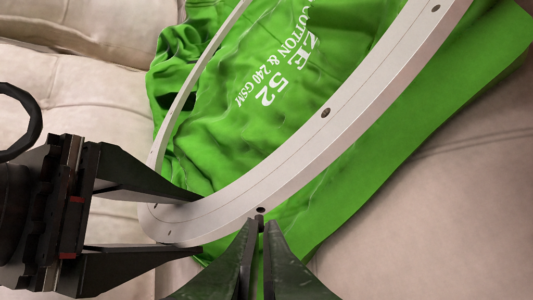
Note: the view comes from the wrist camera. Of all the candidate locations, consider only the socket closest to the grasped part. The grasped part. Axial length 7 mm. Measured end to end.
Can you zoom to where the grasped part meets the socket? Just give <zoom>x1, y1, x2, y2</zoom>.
<zoom>200, 160, 300, 260</zoom>
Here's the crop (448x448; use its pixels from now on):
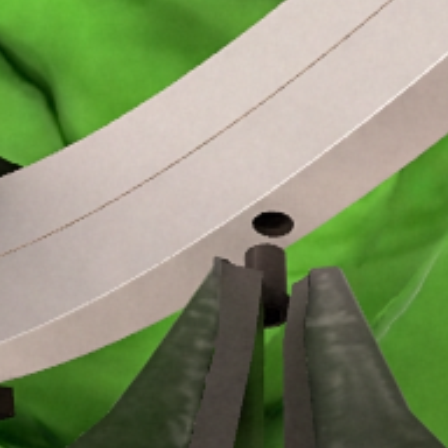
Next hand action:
Tilt the grasped part's rear end 4° left, pivoting on its leading end. Move the grasped part 0.7 mm right and 6.6 mm away from the camera. Then push it straight in.
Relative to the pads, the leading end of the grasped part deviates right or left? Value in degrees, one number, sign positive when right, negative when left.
-3
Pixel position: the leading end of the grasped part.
[265, 256]
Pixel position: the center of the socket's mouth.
[273, 224]
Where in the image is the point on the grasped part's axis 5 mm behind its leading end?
[266, 298]
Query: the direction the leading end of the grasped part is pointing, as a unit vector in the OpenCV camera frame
[-0.04, -0.66, 0.75]
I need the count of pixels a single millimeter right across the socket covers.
9.4
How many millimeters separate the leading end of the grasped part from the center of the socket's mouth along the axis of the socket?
9.1 mm
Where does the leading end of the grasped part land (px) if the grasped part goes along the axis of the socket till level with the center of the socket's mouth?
[268, 184]
